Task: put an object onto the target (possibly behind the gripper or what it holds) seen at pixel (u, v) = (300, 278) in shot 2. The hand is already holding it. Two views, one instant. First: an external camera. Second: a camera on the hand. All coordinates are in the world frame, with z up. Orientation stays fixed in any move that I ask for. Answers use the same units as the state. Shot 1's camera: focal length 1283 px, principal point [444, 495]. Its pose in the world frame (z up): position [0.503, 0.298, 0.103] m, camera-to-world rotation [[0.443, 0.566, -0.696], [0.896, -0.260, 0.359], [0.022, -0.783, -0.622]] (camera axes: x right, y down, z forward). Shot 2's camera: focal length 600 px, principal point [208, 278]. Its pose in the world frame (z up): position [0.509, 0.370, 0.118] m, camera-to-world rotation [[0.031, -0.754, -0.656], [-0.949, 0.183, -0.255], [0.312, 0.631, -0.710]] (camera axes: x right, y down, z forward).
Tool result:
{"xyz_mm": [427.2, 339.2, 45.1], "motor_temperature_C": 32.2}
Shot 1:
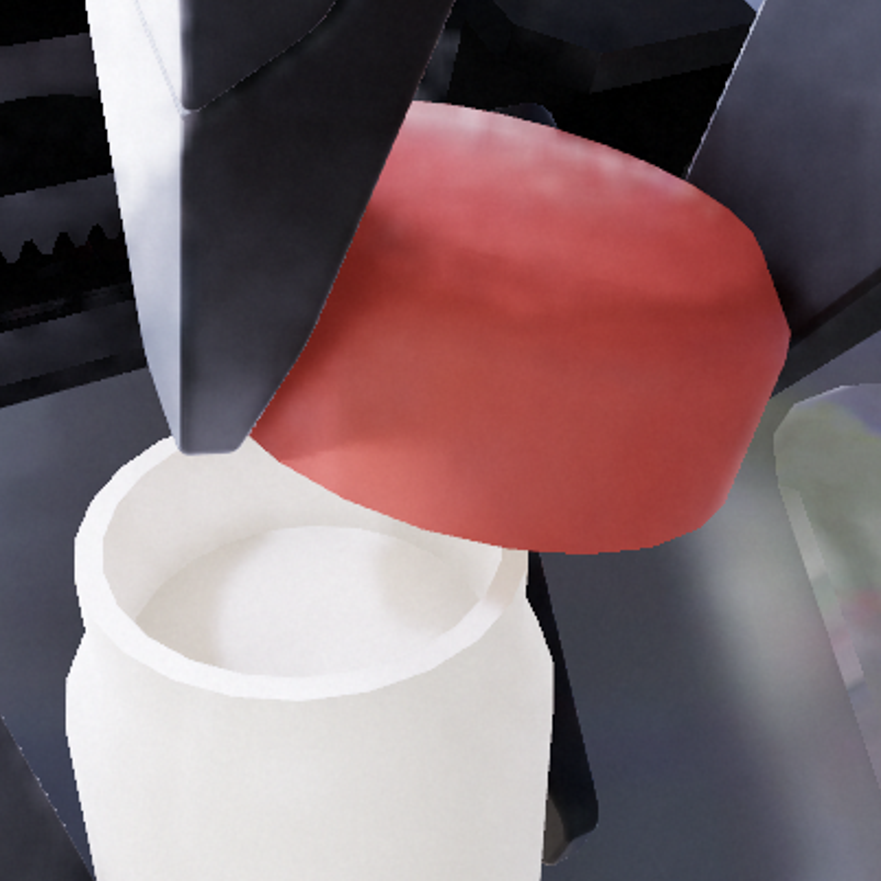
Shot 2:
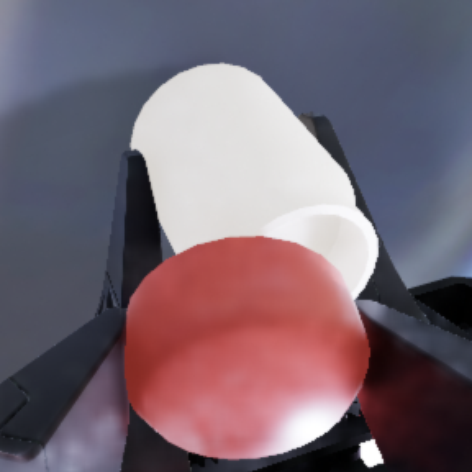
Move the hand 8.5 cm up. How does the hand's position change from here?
[0.0, 0.0, 85.0]
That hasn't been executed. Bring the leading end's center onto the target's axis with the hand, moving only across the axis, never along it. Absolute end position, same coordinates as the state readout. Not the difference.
[429.5, 324.1, 45.1]
